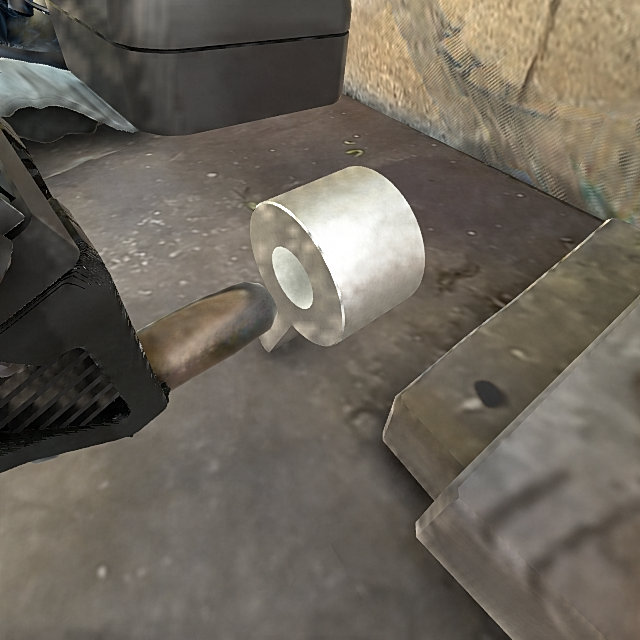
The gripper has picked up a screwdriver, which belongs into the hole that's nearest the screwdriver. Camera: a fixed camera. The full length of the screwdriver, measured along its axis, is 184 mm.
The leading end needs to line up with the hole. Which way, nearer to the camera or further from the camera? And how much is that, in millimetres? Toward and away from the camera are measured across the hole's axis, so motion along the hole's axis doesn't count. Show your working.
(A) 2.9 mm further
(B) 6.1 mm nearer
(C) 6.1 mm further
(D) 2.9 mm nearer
Leading end at (268, 299), hole at (291, 279)
Gap along the axis ≈ 9.7 mm
Pushed straight in, it lands at (289, 288)
Its miss has a component of 6.3 px further from the camera
Scale that way ≈ 1.04 px/mm
Offset = 6.3 / 1.04 = 6.1 mm
=> B
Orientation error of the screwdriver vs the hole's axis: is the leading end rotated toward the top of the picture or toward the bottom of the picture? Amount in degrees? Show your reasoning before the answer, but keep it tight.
Leading end at (268, 299)
30 mm back along its center line: (197, 338)
If it were straight, that would be at (196, 337)
The difference has a component of 0.7 px toward the bottom of the picture
At about 2.89 px/mm, that's 0.7 / 2.89 = 0.2 mm
Its rear end leans asin(0.2 / 30) = 0° that way
=> 0 deg
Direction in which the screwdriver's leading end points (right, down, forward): [0.78, -0.47, 0.41]
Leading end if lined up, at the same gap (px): (270, 290)
